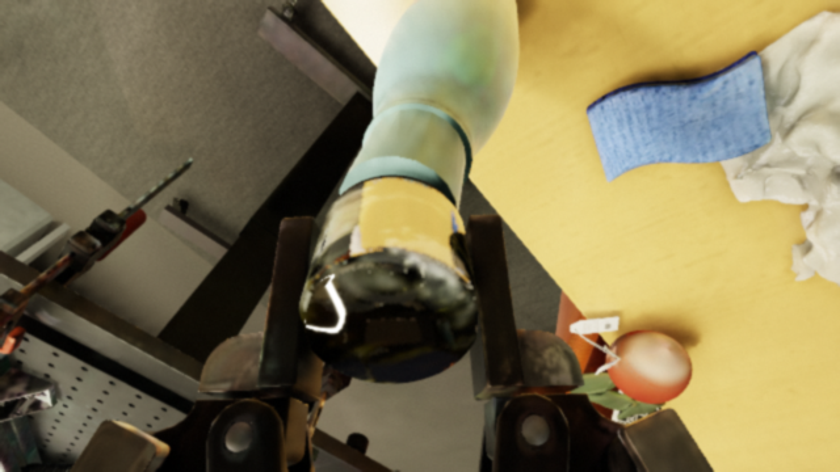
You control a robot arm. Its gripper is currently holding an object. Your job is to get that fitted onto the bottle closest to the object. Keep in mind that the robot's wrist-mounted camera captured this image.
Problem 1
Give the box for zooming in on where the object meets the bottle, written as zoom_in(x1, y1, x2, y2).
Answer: zoom_in(240, 70, 580, 410)
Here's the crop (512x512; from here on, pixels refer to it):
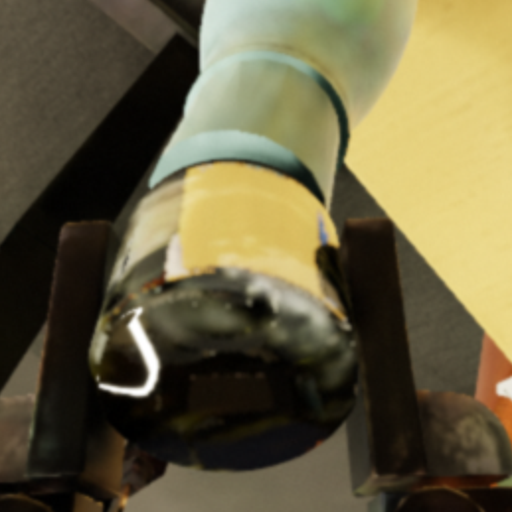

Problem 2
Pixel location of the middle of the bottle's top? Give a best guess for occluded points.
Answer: [236, 212]

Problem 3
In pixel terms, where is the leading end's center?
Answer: [231, 250]

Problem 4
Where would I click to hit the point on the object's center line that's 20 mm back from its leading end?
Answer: [230, 324]

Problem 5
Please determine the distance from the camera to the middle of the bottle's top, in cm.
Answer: 11.4 cm

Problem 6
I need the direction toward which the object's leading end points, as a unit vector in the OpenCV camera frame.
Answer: [-0.05, -0.56, 0.83]

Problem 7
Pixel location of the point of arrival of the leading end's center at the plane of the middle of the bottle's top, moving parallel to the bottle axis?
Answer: [235, 237]

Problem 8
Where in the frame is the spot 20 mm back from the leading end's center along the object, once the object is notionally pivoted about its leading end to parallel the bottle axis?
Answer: [203, 328]

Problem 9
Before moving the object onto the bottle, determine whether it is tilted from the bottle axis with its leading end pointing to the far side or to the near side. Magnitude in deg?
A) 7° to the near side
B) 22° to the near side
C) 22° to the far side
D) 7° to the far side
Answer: D

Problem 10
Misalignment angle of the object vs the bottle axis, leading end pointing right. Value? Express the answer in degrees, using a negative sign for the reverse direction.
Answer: -11

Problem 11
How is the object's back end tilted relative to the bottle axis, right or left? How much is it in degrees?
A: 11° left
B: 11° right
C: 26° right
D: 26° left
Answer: B

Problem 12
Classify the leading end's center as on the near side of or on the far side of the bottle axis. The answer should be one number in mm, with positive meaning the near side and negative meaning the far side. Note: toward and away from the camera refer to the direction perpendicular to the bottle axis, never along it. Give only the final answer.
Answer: -5.4

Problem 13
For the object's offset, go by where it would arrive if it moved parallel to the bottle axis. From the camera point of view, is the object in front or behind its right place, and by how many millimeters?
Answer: Behind, 5.4 mm

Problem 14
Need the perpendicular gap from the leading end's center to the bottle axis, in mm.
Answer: 5.5
